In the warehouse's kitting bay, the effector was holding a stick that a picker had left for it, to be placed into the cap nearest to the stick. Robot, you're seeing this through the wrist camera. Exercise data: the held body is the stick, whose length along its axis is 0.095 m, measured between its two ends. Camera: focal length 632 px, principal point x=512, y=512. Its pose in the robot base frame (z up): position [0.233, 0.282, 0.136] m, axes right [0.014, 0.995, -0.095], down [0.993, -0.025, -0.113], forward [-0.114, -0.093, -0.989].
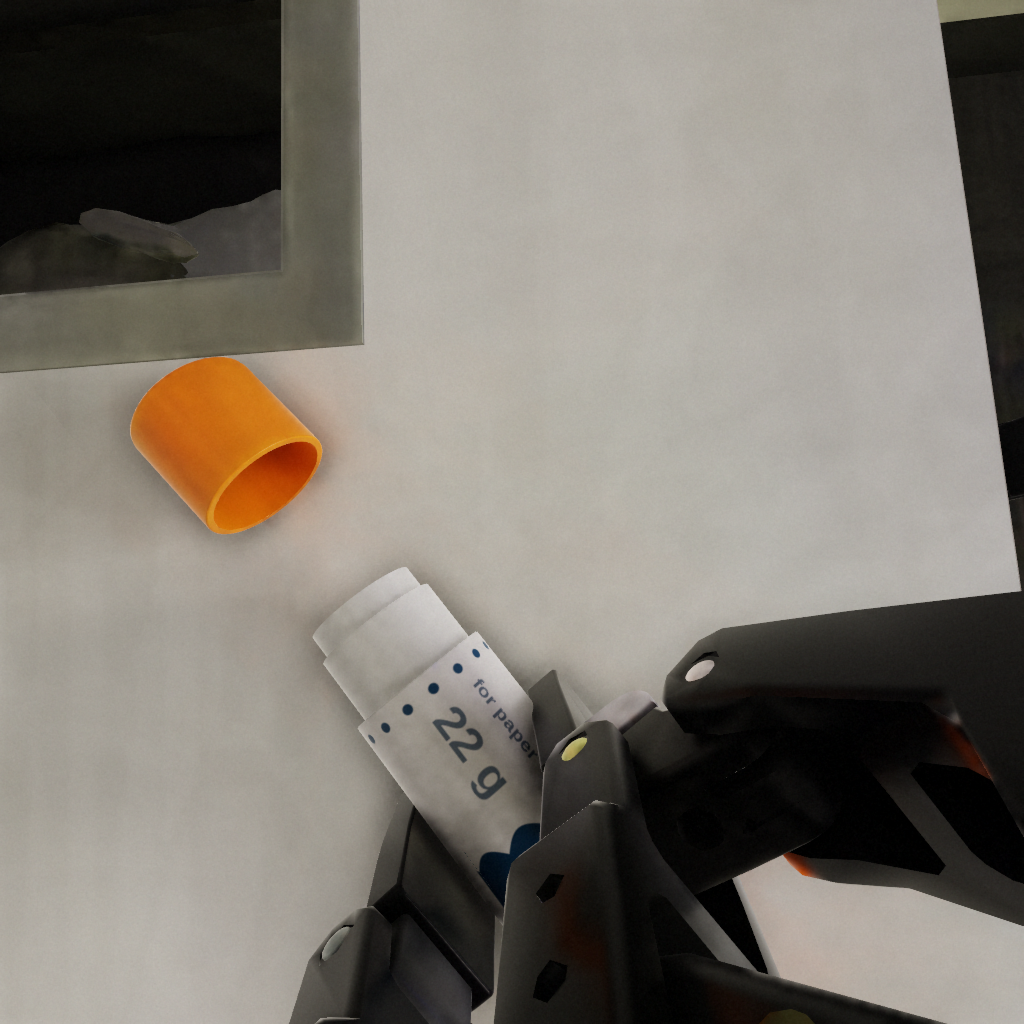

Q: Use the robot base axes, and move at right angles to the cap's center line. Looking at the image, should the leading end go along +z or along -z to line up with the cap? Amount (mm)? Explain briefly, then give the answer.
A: Move right ≈ 2.2 mm, along [-0.68, 0.69, -0.24]
Move farther from the camera ≈ 3.9 mm, along [0.17, -0.17, -0.97]
z: 2.2 × -0.24 + 3.9 × -0.97 = -4.3 mm
=> -z, 4.3 mm

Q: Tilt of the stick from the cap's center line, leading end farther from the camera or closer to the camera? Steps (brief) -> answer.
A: If it were straight, the stick would be seen about 78° from end-on
It's seen about 81° from end-on
Its tail end leans 81 - 78 = 3° farther from the camera, so its leading end points closer to the camera
=> Closer

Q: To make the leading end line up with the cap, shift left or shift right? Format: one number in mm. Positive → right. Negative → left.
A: 2.2

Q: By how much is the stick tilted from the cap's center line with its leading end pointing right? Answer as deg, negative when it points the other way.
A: 6

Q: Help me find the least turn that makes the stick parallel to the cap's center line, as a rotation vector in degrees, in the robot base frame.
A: [1, -1, 6]

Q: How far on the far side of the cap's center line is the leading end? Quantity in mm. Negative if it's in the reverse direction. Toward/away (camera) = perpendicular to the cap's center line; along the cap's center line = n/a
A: -3.9

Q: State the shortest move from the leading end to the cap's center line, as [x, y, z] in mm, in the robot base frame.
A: [-0.8, 0.8, -4.3]

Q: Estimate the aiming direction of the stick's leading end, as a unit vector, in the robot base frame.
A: [-0.79, -0.62, 0.02]

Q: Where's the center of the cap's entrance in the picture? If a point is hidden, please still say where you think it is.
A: x=268, y=486

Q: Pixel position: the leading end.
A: x=361, y=602

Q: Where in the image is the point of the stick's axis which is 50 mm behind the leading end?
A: x=529, y=822

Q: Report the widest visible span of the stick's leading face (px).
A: 117 px

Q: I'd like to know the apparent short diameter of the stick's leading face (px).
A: 19 px

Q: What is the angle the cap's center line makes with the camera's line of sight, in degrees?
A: 65°

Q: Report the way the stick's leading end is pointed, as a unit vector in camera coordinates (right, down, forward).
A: [-0.63, -0.77, 0.13]

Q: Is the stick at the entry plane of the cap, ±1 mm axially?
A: No

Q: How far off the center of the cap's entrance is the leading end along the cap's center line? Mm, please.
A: 31.6 mm

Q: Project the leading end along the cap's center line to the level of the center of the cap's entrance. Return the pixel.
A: x=253, y=487
